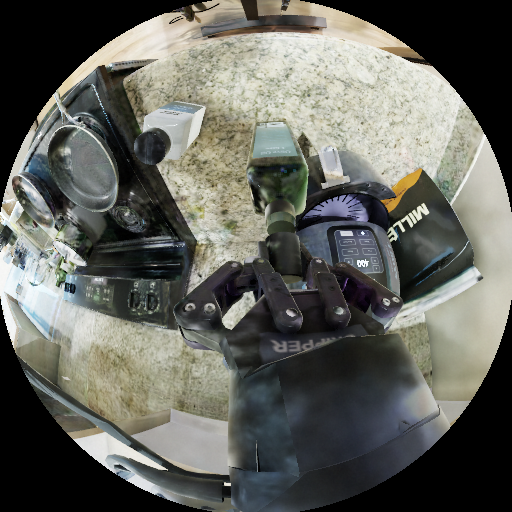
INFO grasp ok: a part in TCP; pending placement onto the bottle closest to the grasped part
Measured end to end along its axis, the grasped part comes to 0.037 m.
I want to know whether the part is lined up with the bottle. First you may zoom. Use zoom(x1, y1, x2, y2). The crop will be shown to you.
zoom(210, 170, 320, 280)
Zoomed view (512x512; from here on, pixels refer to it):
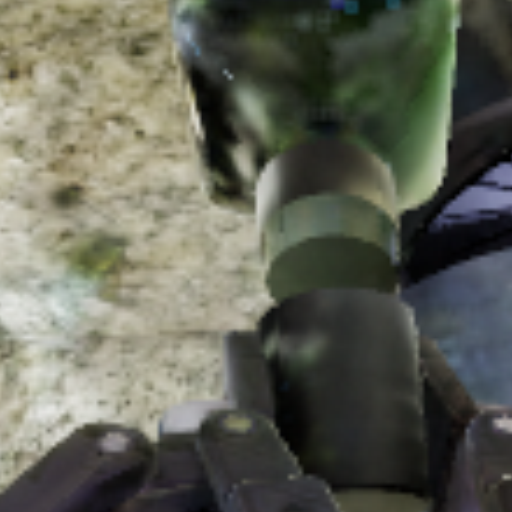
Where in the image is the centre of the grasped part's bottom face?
(335, 326)
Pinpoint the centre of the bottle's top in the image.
(331, 281)
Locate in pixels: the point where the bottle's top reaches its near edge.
(328, 234)
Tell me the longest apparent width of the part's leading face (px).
157 px
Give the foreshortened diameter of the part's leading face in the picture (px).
72 px
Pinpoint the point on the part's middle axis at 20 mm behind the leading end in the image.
(342, 422)
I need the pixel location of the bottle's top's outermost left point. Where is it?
(265, 285)
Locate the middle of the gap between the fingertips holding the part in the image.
(326, 375)
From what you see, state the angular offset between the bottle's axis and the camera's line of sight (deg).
49°
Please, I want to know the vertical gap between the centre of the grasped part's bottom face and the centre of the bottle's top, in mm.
13 mm
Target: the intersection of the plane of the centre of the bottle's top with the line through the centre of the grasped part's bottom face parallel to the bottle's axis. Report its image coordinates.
(332, 275)
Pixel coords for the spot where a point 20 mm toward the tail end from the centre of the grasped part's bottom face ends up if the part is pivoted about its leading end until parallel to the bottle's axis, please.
(340, 413)
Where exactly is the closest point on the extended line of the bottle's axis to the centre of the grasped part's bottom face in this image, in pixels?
(335, 332)
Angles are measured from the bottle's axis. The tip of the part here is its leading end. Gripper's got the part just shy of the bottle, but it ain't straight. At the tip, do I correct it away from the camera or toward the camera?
Away
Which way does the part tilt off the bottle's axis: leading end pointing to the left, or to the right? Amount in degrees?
left, 1°
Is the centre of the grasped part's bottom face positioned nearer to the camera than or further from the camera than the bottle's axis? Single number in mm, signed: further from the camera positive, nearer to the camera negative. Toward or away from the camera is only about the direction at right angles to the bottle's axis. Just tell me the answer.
-2
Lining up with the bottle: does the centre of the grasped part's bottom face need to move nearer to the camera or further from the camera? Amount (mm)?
further, 2 mm
